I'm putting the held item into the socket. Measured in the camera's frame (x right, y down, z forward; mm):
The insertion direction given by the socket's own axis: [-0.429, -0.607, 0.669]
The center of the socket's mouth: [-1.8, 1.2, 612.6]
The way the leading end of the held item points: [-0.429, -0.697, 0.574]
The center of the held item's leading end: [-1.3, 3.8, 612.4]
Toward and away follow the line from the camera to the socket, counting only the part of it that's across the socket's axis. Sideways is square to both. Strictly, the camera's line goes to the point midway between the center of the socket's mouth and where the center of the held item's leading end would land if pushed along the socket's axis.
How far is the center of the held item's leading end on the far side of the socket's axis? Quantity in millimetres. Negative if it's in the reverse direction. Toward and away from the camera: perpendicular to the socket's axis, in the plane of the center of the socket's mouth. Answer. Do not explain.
1.6

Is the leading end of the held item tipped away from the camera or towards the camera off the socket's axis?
towards

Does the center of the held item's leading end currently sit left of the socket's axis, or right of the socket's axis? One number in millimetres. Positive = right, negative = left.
-1.2
